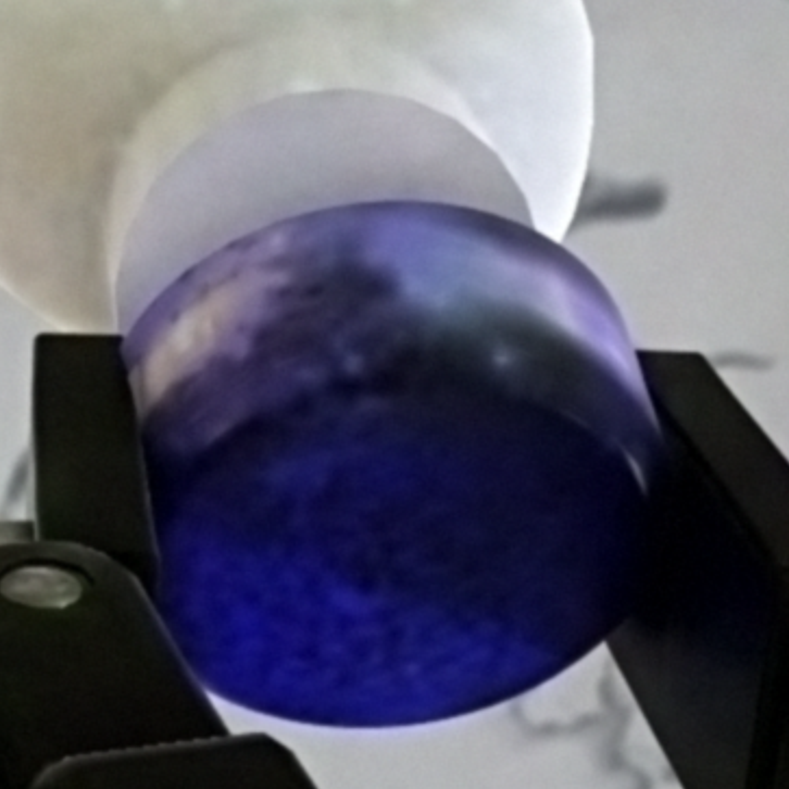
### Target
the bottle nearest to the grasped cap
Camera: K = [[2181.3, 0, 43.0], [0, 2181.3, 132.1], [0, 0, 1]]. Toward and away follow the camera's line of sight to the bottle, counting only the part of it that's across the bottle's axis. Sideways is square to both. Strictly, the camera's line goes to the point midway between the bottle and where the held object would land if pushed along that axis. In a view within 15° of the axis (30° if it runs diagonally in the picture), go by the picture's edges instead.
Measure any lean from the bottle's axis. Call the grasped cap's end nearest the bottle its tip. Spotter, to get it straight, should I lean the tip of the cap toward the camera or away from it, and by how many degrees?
Away from the camera, 17°

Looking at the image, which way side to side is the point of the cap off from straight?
Right

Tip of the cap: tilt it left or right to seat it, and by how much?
Left by 7°
